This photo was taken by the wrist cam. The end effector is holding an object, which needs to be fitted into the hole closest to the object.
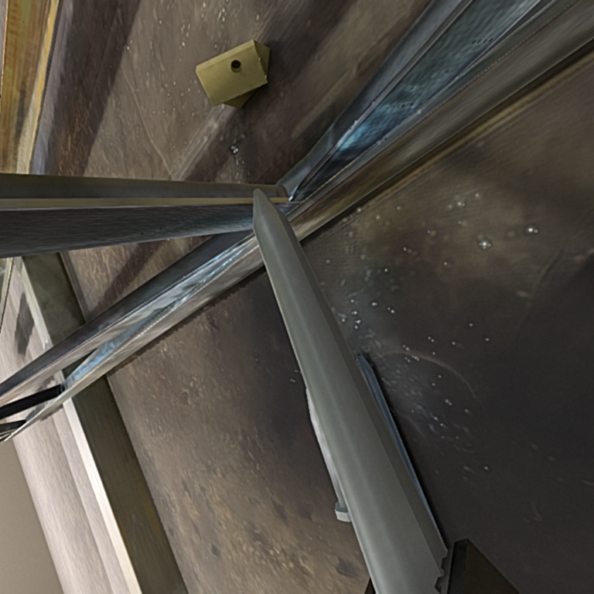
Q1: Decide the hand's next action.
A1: Swing the object's tail end 7° to the left and 3° toward the bottom of the picture, pivoting on its leading end. Then slide it straight in.
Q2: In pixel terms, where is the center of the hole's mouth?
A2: (236, 66)
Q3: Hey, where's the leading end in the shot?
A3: (257, 191)
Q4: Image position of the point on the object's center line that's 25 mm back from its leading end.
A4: (266, 215)
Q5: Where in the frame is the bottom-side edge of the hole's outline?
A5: (237, 73)
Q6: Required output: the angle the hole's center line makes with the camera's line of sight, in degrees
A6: 15
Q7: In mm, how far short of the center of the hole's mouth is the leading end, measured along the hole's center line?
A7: Can't tell exactly when looking along the axis: probably 198 to 238 mm. A side view would help.
